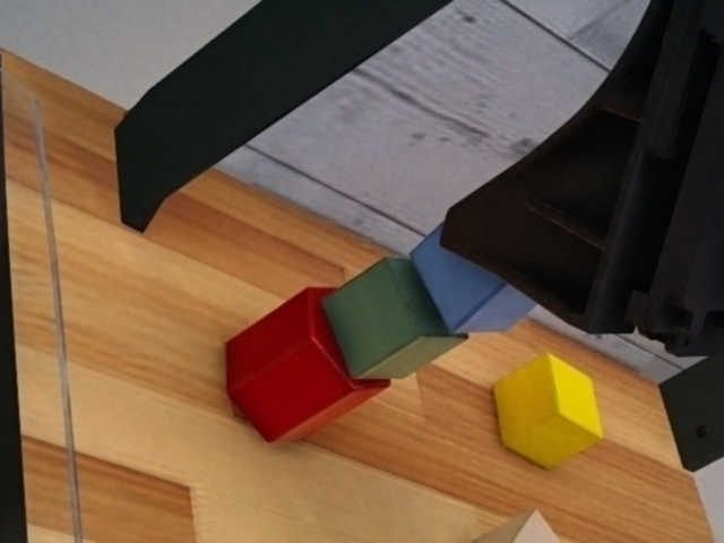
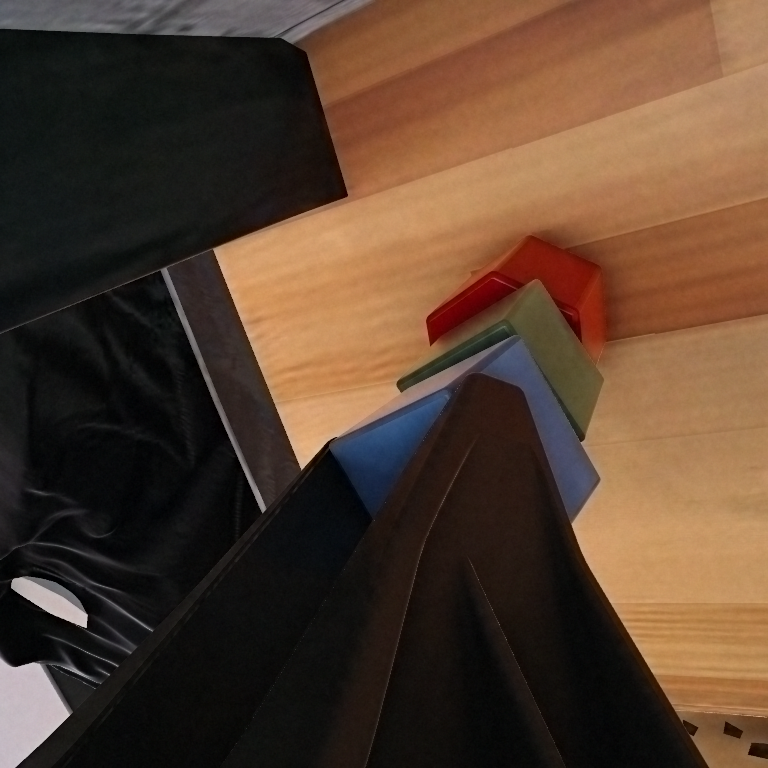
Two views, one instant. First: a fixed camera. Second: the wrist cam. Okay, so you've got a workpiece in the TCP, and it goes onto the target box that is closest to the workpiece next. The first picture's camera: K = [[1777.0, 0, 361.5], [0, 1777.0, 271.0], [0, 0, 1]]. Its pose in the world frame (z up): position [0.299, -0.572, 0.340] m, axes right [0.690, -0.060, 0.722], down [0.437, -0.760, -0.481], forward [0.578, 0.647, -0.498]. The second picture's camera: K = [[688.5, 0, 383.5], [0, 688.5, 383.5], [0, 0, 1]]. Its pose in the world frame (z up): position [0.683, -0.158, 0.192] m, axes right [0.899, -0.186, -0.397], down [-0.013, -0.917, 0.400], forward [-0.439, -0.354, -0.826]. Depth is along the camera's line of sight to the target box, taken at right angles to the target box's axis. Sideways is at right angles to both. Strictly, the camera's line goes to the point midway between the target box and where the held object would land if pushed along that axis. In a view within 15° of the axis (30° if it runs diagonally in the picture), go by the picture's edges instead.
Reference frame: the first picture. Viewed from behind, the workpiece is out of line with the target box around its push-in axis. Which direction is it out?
Clockwise

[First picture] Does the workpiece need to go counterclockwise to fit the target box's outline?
Yes
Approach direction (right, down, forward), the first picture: [-0.72, 0.48, 0.50]
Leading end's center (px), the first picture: [457, 293]
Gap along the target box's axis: 7 mm
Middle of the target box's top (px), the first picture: [429, 296]
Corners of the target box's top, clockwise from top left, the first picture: [385, 254], [437, 259], [472, 338], [420, 336]
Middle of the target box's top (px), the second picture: [485, 411]
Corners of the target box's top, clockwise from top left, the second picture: [391, 384], [505, 318], [587, 442], [467, 493]
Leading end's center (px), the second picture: [499, 431]
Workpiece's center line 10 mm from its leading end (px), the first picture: [477, 275]
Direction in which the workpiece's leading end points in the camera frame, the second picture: [0.54, -0.35, 0.76]
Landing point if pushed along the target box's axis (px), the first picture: [439, 304]
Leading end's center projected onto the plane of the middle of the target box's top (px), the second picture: [509, 414]

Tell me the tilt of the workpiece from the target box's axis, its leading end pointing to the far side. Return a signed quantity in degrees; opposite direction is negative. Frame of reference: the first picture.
4

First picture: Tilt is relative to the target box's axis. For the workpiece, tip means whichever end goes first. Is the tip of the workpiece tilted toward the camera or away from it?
away
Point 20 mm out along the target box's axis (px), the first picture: [477, 266]

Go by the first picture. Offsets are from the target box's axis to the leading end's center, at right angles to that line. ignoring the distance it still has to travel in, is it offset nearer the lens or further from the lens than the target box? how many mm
further from the lens, 3 mm

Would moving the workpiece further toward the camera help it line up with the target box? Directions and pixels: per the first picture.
Yes
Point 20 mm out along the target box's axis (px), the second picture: [454, 460]

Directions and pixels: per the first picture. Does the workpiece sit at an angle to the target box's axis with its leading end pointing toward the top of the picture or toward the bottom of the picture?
Down
